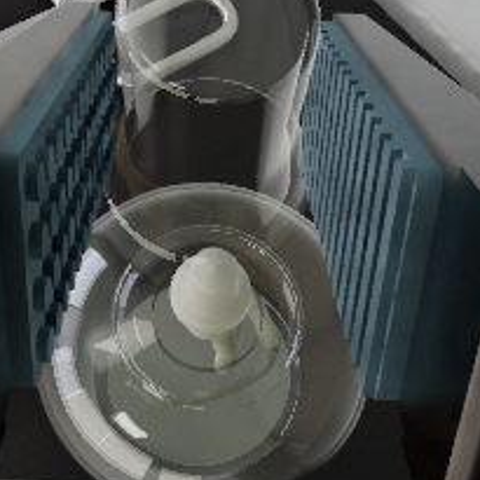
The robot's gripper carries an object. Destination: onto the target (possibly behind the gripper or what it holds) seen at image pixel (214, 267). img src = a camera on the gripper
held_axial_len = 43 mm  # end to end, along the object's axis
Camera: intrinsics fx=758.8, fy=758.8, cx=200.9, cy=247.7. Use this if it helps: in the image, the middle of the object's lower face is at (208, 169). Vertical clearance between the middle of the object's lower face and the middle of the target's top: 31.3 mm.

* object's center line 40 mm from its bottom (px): (218, 10)
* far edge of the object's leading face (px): (219, 80)
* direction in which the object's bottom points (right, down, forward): [-0.02, 0.36, 0.93]

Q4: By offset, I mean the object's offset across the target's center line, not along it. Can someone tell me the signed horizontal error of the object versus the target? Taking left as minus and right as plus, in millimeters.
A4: -3.3 mm
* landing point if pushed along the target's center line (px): (201, 238)

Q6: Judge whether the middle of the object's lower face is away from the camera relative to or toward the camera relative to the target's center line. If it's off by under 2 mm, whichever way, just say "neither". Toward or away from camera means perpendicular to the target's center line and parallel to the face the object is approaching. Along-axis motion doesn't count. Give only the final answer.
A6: away

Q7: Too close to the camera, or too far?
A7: Too far.
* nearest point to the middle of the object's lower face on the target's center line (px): (224, 204)

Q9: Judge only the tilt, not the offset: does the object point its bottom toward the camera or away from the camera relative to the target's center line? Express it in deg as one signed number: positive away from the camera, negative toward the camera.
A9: -1
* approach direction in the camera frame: [-0.03, 0.35, 0.94]
